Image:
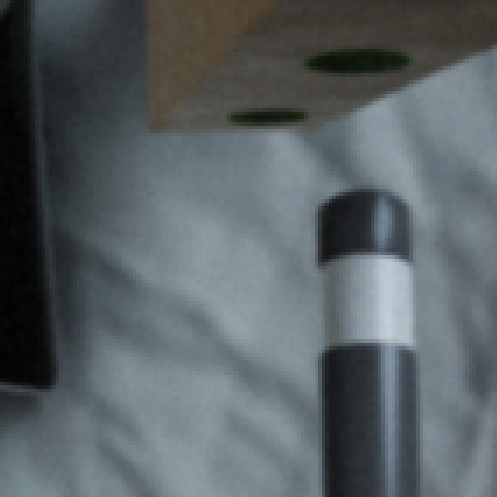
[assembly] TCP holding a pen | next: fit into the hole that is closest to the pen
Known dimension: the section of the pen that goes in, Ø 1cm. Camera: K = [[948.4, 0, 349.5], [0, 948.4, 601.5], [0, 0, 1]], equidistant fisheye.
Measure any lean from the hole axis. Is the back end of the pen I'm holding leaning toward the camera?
Yes.

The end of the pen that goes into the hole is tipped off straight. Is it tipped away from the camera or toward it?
away
